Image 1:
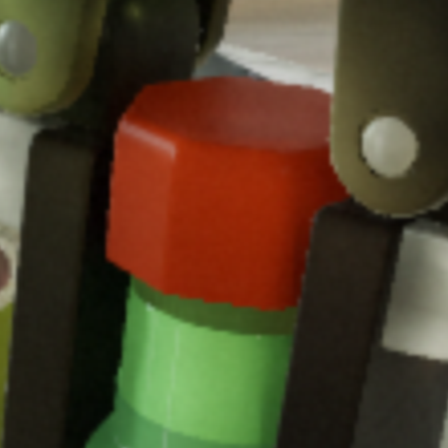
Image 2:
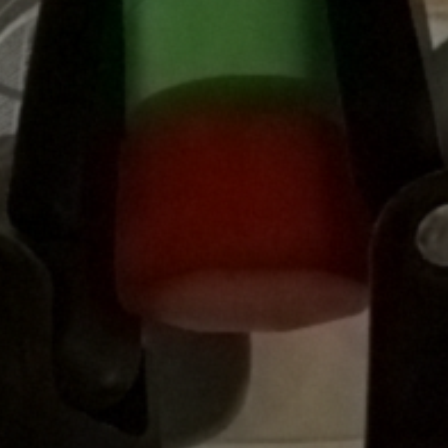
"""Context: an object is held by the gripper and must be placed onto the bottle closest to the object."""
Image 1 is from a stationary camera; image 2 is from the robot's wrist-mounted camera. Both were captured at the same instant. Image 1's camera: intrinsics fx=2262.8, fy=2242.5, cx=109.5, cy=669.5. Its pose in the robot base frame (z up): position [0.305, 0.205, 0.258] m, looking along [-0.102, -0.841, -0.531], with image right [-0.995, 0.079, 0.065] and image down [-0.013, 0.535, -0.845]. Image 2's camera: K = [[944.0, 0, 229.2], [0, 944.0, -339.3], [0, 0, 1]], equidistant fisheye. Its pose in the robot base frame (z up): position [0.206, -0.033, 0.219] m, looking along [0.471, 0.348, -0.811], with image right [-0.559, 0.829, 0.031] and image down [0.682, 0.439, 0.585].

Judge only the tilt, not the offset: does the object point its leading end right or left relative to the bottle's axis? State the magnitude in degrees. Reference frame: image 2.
1° right
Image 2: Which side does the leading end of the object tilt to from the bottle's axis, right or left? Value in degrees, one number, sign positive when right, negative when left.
+1
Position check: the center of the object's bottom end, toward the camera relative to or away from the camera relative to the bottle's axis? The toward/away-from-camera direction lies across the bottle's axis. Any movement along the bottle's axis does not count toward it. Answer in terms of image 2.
away
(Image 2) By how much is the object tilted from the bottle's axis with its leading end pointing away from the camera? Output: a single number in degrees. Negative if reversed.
+1
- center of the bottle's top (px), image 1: (249, 286)
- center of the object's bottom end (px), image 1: (240, 258)
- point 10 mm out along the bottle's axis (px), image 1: (260, 182)
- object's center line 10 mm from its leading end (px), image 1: (251, 150)
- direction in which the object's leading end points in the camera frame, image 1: [-0.07, 0.85, 0.51]
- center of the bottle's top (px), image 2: (244, 130)
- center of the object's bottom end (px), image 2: (247, 168)
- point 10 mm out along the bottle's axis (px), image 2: (248, 229)
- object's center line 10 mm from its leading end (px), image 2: (250, 268)
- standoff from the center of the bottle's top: 3.2 mm
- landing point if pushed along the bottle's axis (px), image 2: (246, 138)
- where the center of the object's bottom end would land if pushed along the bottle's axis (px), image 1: (236, 291)
